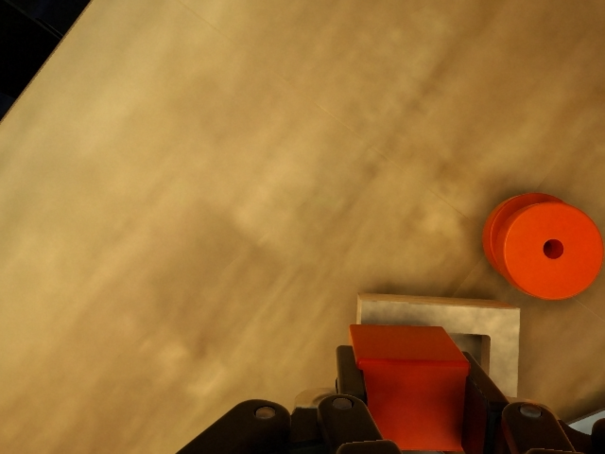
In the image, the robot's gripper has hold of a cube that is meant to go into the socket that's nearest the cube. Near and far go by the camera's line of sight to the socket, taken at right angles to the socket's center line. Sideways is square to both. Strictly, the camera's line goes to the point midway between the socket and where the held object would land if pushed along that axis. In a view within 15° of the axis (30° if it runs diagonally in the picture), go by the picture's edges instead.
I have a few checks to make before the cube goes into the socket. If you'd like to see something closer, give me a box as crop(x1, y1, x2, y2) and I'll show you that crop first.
crop(200, 154, 500, 454)
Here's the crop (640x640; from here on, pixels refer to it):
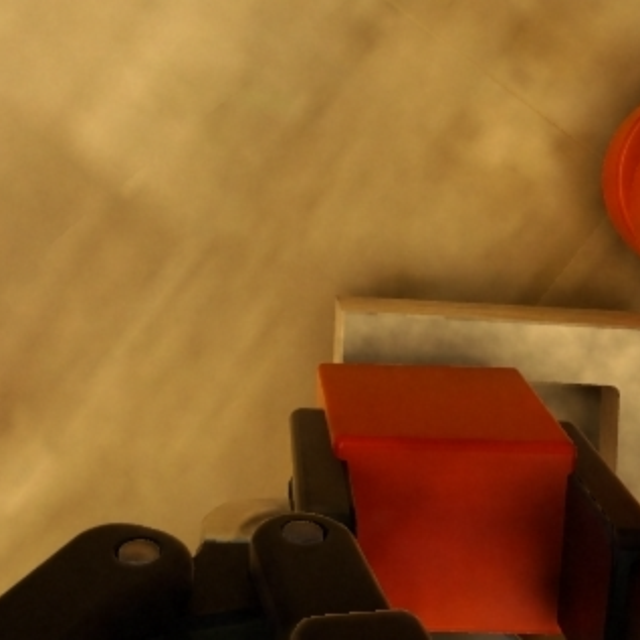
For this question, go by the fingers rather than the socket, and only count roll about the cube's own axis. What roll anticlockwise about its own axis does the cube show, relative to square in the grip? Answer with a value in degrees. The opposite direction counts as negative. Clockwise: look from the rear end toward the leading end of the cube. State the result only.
1
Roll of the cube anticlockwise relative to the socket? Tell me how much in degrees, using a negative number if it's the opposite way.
1
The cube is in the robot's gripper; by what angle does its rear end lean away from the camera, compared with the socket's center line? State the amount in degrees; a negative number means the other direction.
9
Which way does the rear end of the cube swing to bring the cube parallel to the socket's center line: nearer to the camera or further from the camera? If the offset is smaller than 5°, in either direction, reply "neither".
nearer
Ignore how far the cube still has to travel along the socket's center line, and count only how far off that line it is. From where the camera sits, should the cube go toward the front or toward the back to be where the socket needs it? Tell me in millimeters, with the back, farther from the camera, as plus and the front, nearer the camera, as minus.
+13.3 mm
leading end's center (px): (413, 445)
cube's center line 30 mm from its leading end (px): (447, 531)
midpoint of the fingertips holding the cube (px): (427, 472)
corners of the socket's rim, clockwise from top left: (388, 372), (619, 386), (612, 589), (380, 572)
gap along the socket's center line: 4.5 mm
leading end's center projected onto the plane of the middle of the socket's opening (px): (410, 438)
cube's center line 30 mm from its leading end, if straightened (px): (438, 498)
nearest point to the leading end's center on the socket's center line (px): (504, 487)
